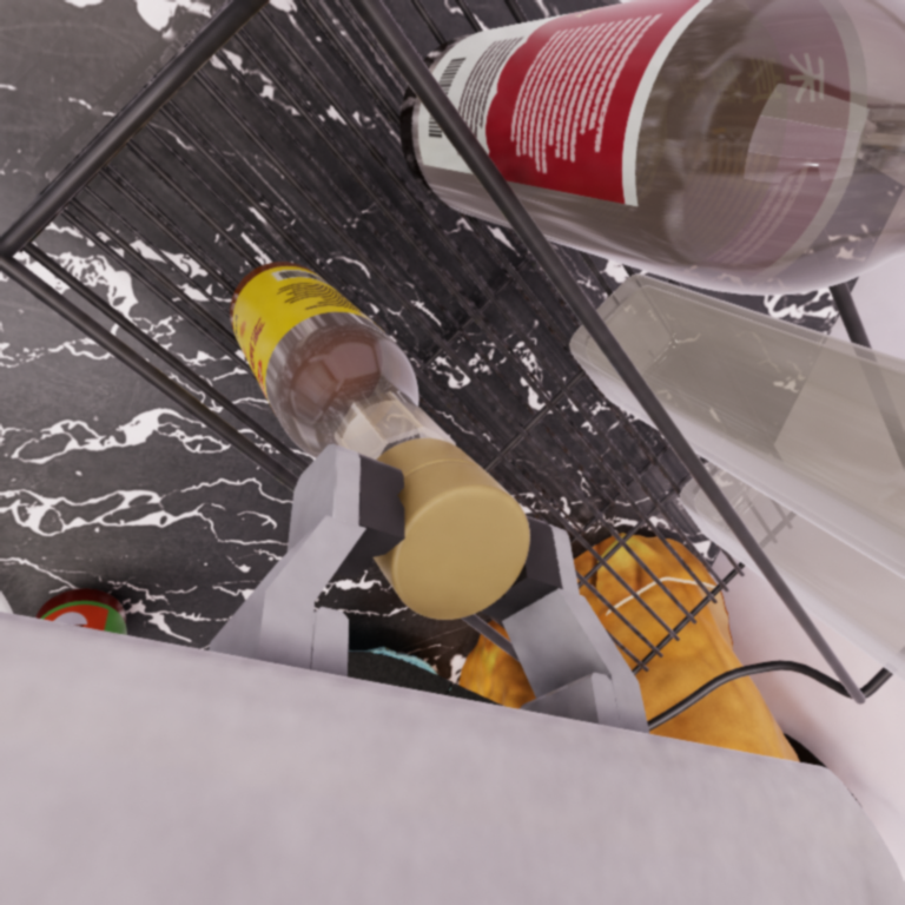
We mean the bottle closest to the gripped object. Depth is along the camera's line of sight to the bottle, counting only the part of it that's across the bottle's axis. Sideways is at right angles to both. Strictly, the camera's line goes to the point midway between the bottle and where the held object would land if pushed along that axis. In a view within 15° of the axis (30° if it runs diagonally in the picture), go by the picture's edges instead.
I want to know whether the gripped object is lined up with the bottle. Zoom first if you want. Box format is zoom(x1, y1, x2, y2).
zoom(310, 390, 550, 630)
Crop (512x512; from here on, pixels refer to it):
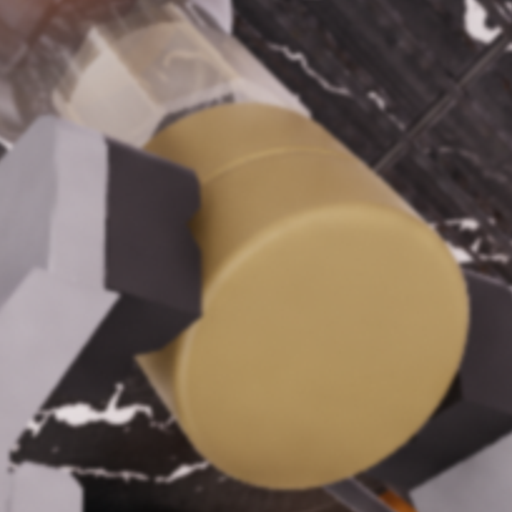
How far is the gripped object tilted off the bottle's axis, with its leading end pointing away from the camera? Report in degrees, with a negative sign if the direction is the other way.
3
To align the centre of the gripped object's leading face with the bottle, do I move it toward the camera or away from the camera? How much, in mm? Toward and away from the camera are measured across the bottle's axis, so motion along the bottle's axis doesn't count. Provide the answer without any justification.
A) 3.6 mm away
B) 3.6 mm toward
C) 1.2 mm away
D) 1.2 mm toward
B
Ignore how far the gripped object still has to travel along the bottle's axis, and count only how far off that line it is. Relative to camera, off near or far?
Far
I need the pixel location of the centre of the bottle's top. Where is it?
[218, 185]
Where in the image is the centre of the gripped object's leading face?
[228, 233]
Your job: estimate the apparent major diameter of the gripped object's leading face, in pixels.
285
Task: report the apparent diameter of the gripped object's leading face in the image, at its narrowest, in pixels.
238
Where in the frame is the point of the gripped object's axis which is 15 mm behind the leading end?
[283, 298]
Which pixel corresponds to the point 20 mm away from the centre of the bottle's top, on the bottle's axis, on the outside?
[292, 278]
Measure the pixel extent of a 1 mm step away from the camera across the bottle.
8.0
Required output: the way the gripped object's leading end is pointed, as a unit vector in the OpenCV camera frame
[-0.39, -0.36, 0.85]
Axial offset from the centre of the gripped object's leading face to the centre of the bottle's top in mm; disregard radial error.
2.8 mm
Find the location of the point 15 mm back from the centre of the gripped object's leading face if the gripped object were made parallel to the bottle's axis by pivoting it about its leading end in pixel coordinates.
[283, 305]
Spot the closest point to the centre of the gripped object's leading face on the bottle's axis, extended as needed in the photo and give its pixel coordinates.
[228, 197]
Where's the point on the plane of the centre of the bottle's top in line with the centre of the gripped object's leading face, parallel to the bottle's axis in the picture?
[218, 220]
